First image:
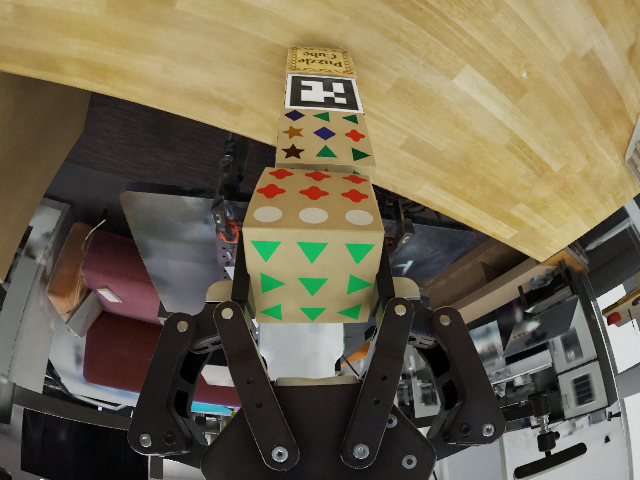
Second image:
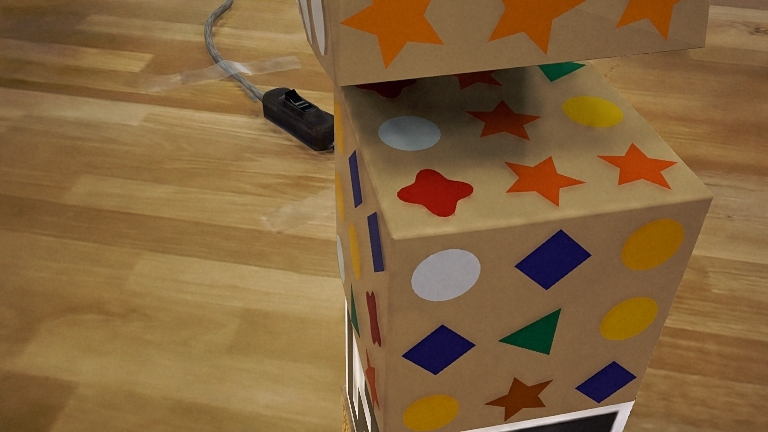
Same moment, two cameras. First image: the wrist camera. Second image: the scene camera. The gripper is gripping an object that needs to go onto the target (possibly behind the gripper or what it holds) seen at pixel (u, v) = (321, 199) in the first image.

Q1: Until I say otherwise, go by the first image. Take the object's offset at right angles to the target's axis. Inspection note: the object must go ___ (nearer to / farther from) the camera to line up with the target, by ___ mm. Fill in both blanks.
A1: Farther from, 3.6 mm

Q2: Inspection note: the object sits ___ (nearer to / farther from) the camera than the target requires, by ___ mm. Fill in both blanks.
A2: Nearer to, 3.6 mm

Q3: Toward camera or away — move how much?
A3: 3.6 mm away from the camera.

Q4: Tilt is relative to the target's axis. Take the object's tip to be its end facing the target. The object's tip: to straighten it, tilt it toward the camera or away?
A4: Toward, by 19.1°.

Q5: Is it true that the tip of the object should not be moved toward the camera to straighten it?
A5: No

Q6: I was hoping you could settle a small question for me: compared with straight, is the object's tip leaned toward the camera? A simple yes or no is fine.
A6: No

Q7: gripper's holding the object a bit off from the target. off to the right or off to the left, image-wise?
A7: to the left

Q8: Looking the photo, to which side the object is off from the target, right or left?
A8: Left
